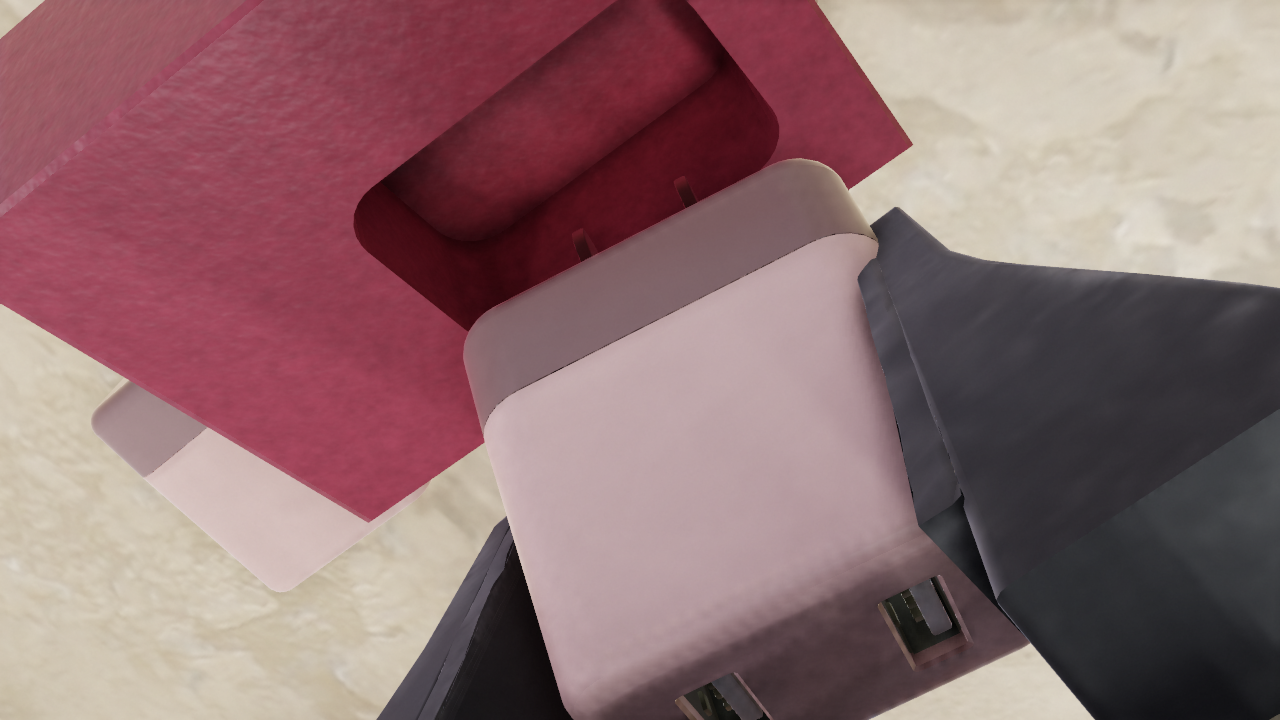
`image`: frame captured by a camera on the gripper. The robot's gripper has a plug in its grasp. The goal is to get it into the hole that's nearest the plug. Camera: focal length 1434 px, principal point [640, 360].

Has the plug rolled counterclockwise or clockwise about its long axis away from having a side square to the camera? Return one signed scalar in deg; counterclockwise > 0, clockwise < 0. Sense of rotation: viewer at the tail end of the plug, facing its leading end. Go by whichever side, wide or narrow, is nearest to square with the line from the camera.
5

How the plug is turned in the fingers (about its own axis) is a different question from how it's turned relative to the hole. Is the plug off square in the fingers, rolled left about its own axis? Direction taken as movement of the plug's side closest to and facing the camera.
No

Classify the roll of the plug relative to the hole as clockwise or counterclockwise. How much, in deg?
Clockwise, 11°

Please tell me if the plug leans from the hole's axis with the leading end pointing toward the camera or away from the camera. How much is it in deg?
0°
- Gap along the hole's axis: 7.8 mm

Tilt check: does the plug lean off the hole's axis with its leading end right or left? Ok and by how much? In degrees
Right, 1°
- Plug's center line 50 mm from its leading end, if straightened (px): [787, 562]
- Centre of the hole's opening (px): [571, 180]
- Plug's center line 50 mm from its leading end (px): [781, 562]
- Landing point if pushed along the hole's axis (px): [615, 172]
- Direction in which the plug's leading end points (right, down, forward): [-0.26, -0.68, 0.68]

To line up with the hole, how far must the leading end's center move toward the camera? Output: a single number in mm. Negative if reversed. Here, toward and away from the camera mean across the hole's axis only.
1.5
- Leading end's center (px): [633, 214]
